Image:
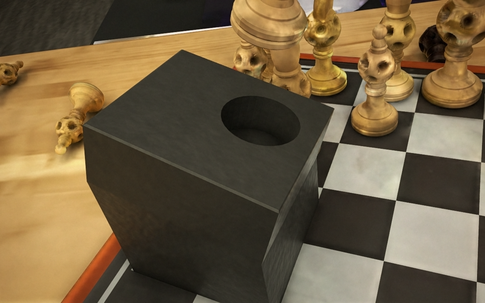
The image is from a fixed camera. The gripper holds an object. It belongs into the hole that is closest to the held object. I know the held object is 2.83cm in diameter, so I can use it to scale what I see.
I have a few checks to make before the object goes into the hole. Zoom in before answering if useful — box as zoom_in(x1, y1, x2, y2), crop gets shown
zoom_in(180, 0, 380, 200)
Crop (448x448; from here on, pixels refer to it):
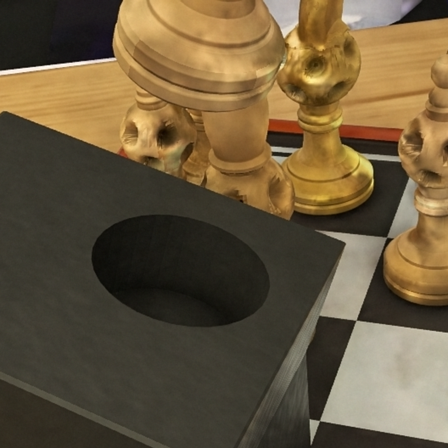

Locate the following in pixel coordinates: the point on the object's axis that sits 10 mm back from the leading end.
(208, 10)

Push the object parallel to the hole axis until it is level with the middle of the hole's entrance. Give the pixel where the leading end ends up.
(155, 235)

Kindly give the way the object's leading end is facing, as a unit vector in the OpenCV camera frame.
[-0.20, 0.63, 0.75]

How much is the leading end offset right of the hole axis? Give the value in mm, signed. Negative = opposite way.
-6.2

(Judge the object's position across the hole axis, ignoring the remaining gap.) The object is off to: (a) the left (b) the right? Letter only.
a

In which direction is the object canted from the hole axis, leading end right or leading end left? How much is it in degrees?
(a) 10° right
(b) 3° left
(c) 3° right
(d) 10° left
b

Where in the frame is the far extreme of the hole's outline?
(191, 218)

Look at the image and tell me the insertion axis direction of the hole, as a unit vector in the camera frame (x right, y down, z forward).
[-0.17, 0.74, 0.65]

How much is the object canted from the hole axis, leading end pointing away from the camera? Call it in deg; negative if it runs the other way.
+8

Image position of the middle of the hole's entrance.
(181, 267)

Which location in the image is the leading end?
(193, 61)

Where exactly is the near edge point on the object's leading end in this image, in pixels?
(180, 110)

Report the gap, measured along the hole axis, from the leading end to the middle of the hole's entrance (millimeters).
36.5 mm

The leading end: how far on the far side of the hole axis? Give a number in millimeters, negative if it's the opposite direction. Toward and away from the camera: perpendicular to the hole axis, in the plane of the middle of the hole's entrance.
+8.2

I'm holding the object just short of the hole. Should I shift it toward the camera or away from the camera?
I should shift it toward the camera.
